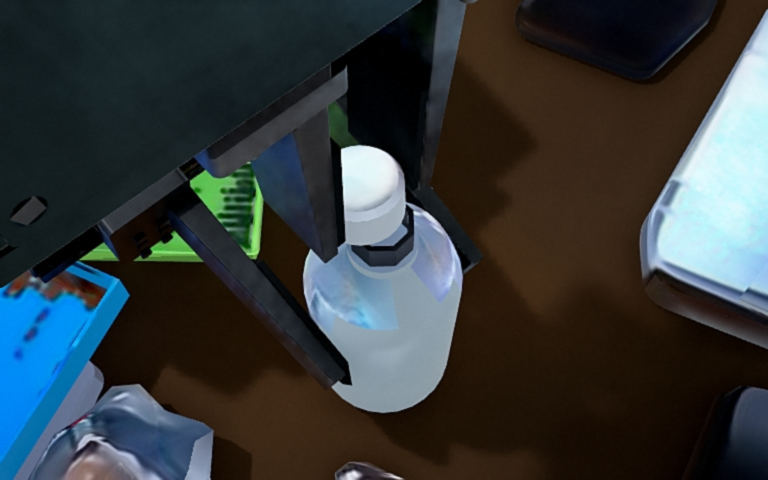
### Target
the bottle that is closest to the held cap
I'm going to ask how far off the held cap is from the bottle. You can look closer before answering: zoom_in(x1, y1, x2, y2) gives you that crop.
zoom_in(280, 110, 480, 310)
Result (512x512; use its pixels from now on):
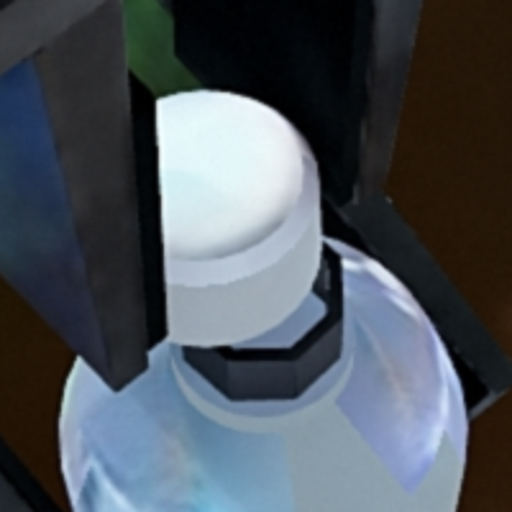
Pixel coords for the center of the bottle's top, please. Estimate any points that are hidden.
(262, 287)
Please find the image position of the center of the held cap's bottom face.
(208, 249)
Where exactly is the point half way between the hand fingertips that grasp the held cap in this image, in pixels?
(172, 200)
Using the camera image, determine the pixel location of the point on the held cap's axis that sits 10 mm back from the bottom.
(202, 191)
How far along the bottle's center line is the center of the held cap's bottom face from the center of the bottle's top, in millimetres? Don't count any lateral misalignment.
2.6 mm
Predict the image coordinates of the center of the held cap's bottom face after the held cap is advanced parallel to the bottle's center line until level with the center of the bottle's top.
(209, 261)
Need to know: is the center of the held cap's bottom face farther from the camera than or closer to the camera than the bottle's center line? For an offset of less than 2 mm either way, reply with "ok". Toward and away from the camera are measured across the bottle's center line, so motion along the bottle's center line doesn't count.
Farther
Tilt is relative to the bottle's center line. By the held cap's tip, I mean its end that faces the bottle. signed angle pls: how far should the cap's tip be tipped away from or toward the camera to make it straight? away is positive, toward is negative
+4.5°
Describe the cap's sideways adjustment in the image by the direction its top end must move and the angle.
Right, 2.3°
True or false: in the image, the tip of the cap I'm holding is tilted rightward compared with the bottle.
True
